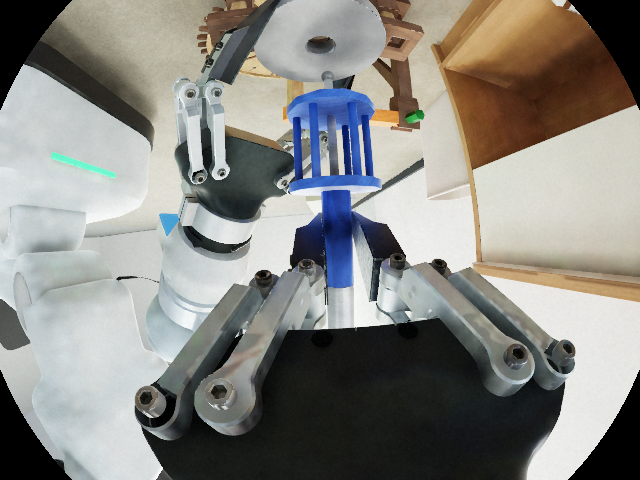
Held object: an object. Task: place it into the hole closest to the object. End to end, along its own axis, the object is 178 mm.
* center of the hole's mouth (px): [320, 46]
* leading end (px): [327, 71]
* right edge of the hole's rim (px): [334, 44]
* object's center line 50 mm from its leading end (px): [332, 145]
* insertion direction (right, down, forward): [-0.08, -1.00, 0.00]
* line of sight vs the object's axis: 56°
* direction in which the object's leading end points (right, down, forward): [-0.05, -0.99, -0.11]
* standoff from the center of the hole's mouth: 15.0 mm
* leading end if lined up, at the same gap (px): [322, 62]
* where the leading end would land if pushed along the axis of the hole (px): [325, 55]
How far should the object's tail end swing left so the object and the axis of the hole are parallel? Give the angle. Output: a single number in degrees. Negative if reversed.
-2
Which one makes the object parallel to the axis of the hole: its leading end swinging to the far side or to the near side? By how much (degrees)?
far side, 6°
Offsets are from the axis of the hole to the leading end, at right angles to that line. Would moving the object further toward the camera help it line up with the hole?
Yes
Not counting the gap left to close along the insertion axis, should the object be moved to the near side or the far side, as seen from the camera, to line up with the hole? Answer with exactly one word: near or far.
near
